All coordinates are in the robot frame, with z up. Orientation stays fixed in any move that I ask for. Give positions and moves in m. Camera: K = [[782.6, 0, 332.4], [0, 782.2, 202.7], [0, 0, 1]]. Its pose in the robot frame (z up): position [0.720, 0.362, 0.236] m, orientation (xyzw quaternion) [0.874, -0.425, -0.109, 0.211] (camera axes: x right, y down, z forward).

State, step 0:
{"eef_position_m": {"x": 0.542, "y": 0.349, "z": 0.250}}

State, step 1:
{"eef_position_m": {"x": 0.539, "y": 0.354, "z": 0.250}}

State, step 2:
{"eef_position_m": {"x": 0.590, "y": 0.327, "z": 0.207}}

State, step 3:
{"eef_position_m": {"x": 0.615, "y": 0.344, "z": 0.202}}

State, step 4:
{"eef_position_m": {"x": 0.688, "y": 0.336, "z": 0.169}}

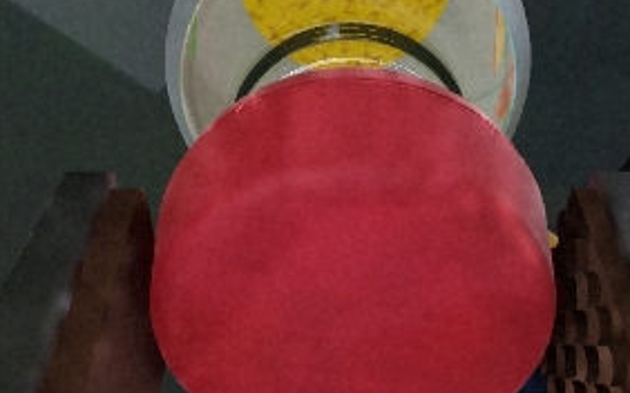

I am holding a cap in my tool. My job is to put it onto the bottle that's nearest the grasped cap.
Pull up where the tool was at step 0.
{"x": 0.542, "y": 0.349, "z": 0.250}

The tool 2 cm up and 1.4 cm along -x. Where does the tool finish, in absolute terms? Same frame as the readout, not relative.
{"x": 0.674, "y": 0.336, "z": 0.189}
